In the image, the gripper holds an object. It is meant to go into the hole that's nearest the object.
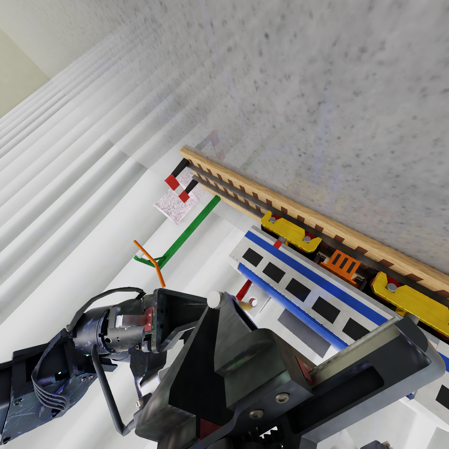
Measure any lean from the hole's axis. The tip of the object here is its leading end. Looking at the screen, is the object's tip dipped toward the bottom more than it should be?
Yes

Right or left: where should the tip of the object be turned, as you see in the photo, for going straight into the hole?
left

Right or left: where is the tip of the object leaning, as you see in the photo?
right

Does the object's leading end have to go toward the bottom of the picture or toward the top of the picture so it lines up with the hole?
up

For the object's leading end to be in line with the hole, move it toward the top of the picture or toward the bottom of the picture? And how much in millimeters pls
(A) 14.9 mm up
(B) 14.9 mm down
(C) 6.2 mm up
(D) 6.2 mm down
C

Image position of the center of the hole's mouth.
[252, 302]

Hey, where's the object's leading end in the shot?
[250, 307]

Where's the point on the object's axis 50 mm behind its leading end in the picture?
[223, 301]

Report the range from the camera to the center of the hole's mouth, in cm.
22.8 cm

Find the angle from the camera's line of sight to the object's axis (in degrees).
28.7 degrees

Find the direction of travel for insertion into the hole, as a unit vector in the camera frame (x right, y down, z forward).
[0.25, 0.44, 0.86]

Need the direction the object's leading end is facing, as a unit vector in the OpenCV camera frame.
[0.58, 0.42, 0.70]

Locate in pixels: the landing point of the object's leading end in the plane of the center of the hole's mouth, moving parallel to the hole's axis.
[251, 308]

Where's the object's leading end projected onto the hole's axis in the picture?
[251, 301]
